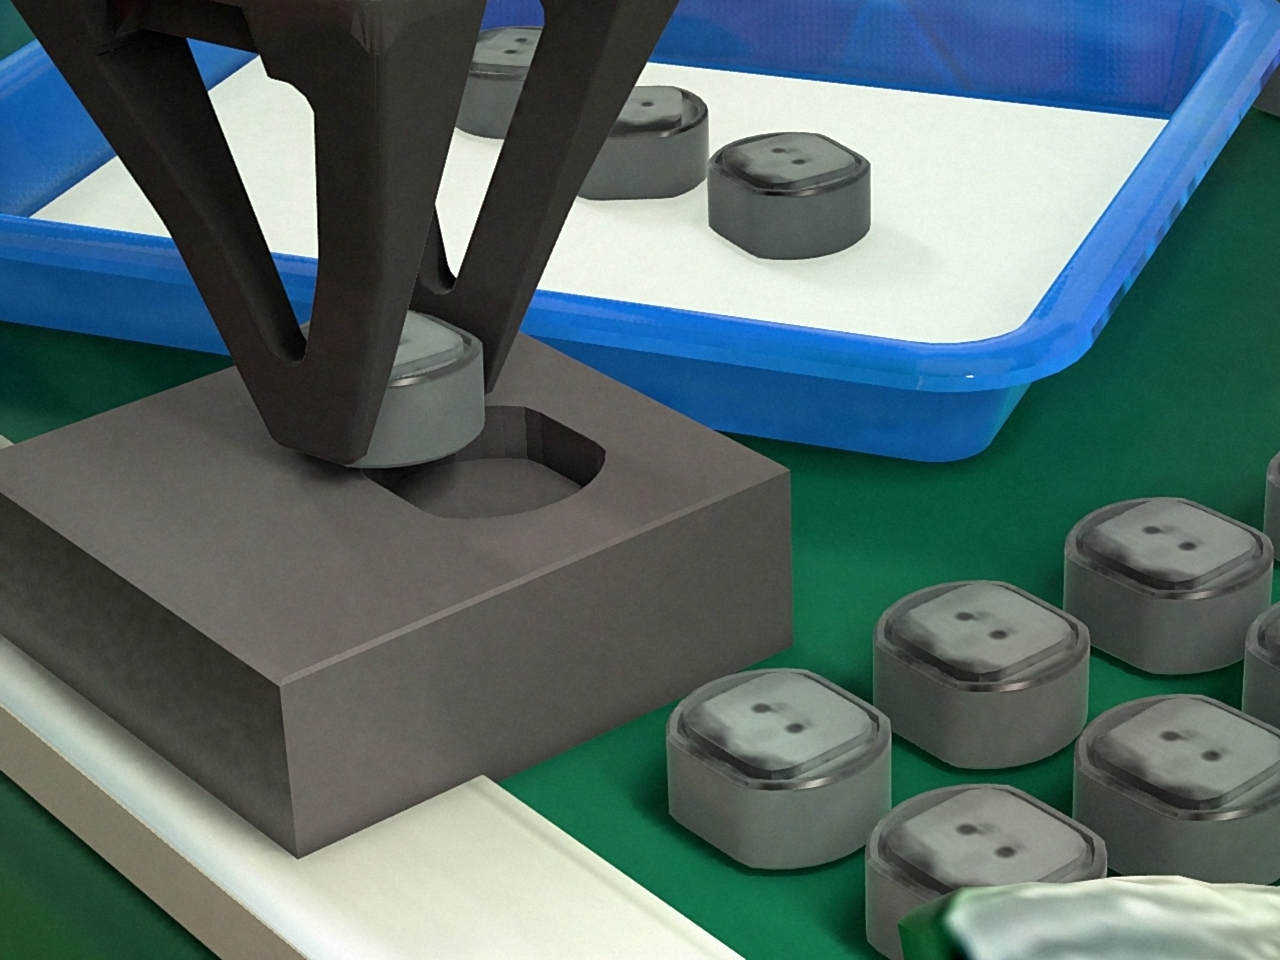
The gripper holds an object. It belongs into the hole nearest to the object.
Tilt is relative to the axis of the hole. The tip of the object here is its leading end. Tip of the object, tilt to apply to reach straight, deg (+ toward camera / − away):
-3°

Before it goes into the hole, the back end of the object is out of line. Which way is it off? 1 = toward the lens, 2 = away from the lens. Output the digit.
2

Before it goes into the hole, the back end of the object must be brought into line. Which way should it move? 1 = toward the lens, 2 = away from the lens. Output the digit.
1

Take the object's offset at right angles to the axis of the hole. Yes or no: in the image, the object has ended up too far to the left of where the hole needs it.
Yes

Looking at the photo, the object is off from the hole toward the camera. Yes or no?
No

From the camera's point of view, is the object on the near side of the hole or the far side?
The far side.

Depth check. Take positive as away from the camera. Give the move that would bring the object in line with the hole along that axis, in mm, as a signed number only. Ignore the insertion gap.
-9.5

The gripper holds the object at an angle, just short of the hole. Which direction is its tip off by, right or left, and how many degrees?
Left, 2 degrees

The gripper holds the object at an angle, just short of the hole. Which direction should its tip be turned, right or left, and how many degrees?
Right, 2 degrees

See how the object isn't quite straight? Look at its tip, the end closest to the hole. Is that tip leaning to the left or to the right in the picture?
Left
